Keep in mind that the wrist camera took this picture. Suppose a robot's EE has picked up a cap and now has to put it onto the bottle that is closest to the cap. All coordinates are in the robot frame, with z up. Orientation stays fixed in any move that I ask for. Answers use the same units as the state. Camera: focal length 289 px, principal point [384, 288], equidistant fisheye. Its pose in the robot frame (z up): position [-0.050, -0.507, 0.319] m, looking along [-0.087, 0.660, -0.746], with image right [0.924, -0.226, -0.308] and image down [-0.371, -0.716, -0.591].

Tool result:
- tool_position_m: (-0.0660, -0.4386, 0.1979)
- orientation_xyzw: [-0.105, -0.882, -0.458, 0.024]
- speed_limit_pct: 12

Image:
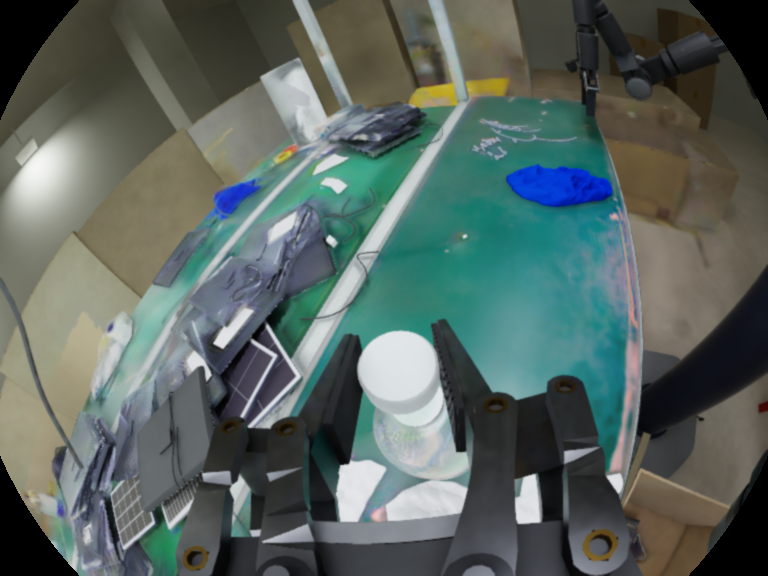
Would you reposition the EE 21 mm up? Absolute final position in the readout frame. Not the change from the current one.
(-0.0660, -0.4386, 0.2189)
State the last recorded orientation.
[-0.105, -0.882, -0.458, 0.024]
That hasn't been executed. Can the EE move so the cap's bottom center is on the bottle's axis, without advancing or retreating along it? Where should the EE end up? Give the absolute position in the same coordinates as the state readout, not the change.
(-0.0662, -0.4417, 0.1979)
